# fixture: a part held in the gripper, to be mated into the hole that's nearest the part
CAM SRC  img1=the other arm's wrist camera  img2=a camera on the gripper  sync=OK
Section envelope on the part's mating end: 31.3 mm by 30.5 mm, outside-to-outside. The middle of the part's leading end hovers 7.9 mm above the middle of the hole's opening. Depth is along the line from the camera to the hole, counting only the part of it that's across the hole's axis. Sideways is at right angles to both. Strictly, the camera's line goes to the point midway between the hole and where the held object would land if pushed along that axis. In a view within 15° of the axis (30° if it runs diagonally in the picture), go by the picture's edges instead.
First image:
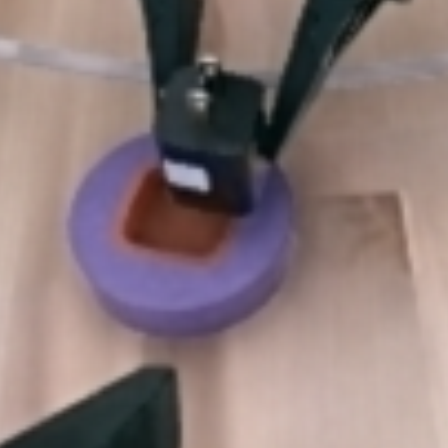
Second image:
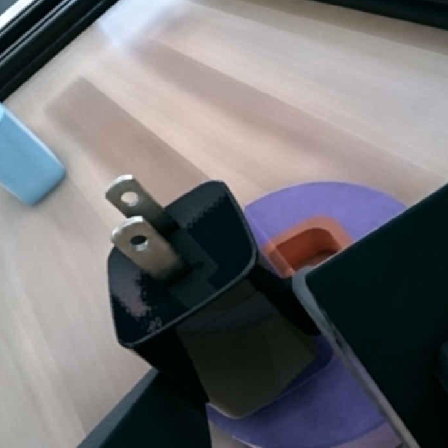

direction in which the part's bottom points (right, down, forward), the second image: [0.50, 0.59, 0.63]
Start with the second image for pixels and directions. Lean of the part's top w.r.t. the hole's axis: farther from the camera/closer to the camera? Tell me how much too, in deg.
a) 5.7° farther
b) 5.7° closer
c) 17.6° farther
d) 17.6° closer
a
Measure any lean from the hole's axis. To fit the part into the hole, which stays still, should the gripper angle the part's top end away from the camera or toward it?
Angle the top end 5.7 degrees toward the camera.
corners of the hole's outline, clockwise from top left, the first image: [149, 163], [243, 180], [214, 262], [114, 241]
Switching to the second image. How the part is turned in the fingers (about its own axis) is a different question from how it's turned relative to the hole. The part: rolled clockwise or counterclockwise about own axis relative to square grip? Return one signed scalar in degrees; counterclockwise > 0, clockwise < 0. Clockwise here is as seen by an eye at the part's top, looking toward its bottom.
-0.3
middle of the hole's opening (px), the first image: [180, 210]
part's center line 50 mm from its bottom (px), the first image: [205, 85]
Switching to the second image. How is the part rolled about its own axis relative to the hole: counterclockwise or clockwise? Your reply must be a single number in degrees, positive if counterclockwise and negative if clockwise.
+1.0
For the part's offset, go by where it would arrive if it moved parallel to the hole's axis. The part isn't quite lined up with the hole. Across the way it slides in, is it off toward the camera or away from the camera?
toward
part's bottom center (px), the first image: [219, 175]
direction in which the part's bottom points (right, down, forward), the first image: [0.00, 0.49, 0.87]
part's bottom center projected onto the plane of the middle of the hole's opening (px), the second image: [274, 352]
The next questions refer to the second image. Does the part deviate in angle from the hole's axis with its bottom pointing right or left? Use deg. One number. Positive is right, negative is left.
+0.9
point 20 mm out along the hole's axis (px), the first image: [172, 174]
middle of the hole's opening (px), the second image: [293, 294]
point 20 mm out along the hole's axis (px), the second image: [265, 256]
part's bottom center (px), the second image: [262, 340]
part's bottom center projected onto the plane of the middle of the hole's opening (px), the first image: [222, 189]
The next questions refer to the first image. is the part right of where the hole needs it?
yes
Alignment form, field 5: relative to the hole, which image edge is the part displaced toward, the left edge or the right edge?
Right edge
